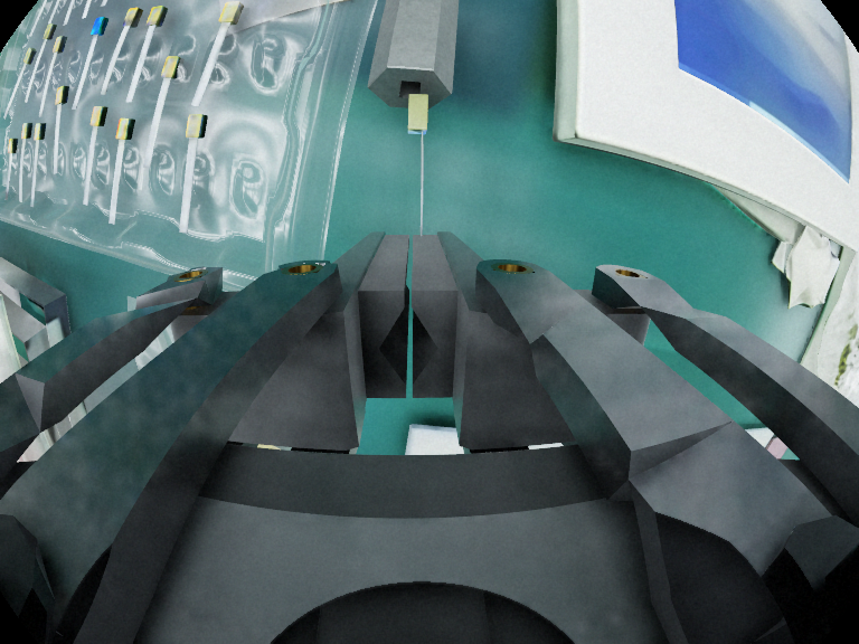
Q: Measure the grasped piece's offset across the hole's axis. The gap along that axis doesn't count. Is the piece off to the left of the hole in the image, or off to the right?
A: It's off to the right.

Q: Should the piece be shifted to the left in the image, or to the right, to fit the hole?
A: It should be shifted to the left.

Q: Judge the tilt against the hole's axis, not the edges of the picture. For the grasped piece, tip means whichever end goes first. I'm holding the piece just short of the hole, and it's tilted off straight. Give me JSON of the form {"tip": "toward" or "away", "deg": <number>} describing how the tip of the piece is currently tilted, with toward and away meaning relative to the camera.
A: {"tip": "toward", "deg": 19}

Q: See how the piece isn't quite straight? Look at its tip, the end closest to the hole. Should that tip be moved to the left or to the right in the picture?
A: Right

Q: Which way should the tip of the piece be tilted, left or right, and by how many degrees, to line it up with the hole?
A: Right, 5 degrees

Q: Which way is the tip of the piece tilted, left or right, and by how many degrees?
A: Left, 5 degrees

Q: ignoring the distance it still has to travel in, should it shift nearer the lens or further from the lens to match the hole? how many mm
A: nearer the lens, 1 mm

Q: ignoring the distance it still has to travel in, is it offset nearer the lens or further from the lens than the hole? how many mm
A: further from the lens, 1 mm

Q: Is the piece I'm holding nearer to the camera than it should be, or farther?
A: It's farther than it should be.
